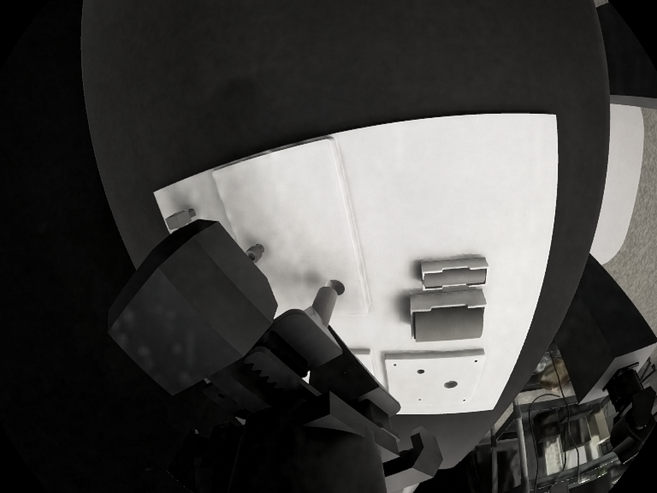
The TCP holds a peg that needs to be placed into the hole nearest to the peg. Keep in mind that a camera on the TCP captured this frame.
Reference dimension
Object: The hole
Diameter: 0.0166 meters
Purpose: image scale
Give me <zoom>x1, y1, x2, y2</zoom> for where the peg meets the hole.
<zoom>280, 230, 380, 330</zoom>
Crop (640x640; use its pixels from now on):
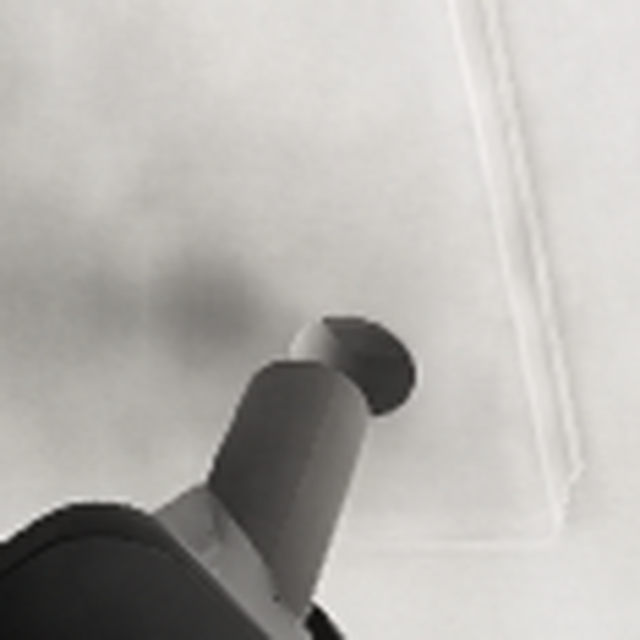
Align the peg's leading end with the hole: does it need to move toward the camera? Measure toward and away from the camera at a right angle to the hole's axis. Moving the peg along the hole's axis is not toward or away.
No
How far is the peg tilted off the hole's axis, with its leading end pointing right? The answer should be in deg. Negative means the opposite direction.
-1.5
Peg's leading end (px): [307, 408]
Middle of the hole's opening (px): [352, 367]
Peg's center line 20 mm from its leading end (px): [266, 516]
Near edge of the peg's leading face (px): [326, 362]
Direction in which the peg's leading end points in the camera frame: [0.24, -0.48, 0.85]
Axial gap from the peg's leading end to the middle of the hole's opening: 16.3 mm
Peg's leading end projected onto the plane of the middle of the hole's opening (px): [340, 331]
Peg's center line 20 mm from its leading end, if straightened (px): [261, 515]
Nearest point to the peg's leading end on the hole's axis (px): [321, 445]
